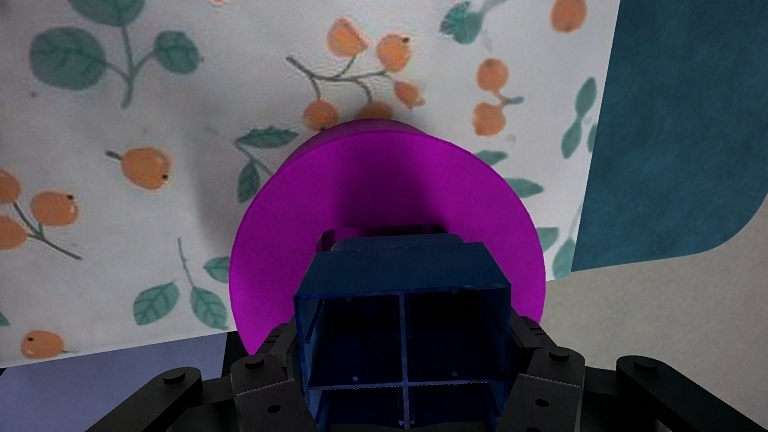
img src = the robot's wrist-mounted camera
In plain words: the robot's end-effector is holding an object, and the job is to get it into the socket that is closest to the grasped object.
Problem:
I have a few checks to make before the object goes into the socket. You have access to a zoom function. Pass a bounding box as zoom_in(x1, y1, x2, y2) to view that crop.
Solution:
zoom_in(270, 92, 610, 432)
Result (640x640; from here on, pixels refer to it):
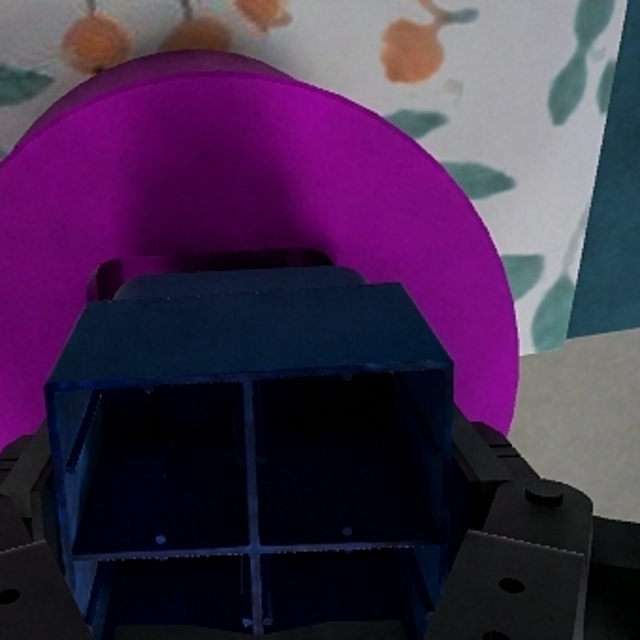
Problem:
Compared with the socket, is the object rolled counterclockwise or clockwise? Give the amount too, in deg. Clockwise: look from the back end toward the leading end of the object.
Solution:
Clockwise, 1°
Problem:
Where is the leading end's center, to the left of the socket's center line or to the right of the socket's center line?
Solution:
Right
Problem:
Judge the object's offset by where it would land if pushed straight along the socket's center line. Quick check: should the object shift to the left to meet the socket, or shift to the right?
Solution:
It should shift to the left.
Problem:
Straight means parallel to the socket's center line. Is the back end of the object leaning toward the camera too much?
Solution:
No
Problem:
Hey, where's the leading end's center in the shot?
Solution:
(246, 390)
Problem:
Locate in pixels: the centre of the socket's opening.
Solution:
(218, 376)
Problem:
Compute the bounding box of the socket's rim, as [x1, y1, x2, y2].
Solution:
[82, 245, 348, 498]
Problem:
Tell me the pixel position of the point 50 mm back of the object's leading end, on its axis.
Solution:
(253, 531)
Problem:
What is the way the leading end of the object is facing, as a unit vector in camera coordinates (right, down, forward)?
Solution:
[0.02, -0.27, 0.96]
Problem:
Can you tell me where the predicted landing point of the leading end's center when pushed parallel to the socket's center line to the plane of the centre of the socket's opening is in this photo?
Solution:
(245, 377)
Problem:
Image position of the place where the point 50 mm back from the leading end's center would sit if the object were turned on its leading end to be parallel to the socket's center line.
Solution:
(252, 504)
